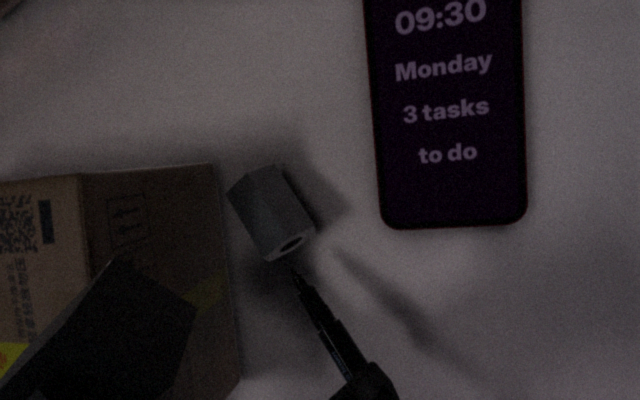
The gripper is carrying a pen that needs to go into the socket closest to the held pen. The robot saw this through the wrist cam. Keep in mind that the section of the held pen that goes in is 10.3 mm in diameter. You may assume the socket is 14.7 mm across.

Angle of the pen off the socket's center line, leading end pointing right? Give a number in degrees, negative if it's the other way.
-1
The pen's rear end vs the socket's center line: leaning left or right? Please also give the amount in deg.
Right, 1 degree
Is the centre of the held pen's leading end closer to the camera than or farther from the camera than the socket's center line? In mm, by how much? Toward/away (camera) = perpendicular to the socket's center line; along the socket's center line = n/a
Can't tell exactly from this view: probably between 1.0 mm closer and 11.0 mm farther. A closer look or another angle would help.
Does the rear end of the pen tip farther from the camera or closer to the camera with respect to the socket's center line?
Closer
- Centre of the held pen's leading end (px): [290, 267]
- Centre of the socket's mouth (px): [291, 244]
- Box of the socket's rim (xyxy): [279, 236, 302, 252]
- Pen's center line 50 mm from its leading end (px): [343, 349]
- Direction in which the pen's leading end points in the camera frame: [-0.55, -0.76, 0.34]
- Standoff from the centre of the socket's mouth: 10.0 mm
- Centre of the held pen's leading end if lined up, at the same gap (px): [300, 259]
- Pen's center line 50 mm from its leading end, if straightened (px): [341, 350]
